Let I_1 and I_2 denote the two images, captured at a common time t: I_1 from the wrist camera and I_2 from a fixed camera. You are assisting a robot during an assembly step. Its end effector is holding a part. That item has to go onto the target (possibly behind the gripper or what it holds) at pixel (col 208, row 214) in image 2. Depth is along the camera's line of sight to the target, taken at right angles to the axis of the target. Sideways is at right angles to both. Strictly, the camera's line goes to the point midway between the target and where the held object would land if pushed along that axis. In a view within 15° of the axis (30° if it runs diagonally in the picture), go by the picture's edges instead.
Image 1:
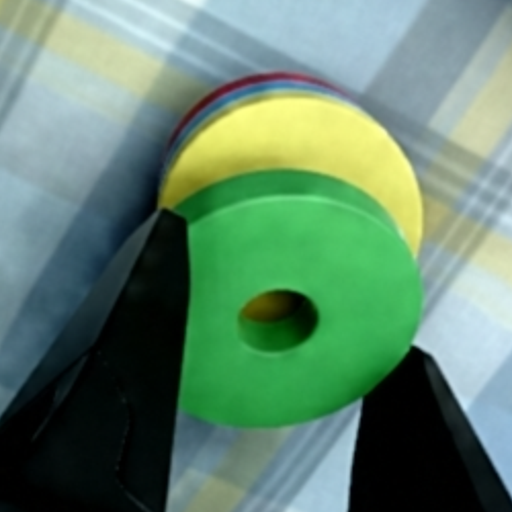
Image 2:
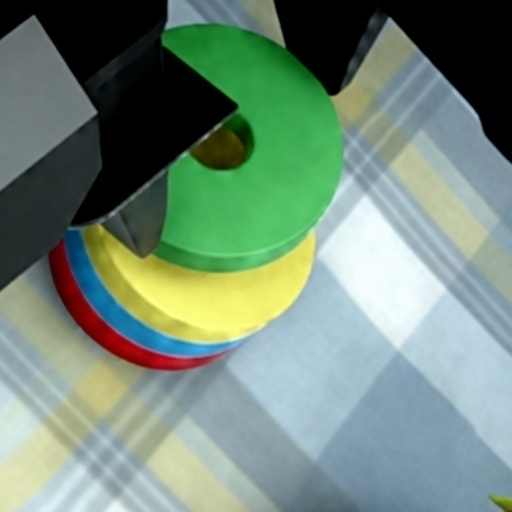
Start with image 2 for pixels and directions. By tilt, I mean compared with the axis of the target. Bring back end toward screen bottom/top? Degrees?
Toward screen bottom, 10.1°
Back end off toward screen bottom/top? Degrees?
Toward screen top, 10.1°
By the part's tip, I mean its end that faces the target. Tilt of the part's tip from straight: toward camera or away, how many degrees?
Away, 11.3°
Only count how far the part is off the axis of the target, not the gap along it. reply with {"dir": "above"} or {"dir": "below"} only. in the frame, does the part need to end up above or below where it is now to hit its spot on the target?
{"dir": "below"}
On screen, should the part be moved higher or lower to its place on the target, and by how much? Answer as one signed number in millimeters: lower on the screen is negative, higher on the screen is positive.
-7.2 mm
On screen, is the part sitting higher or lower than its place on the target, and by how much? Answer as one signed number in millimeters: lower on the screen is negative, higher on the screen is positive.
+7.2 mm
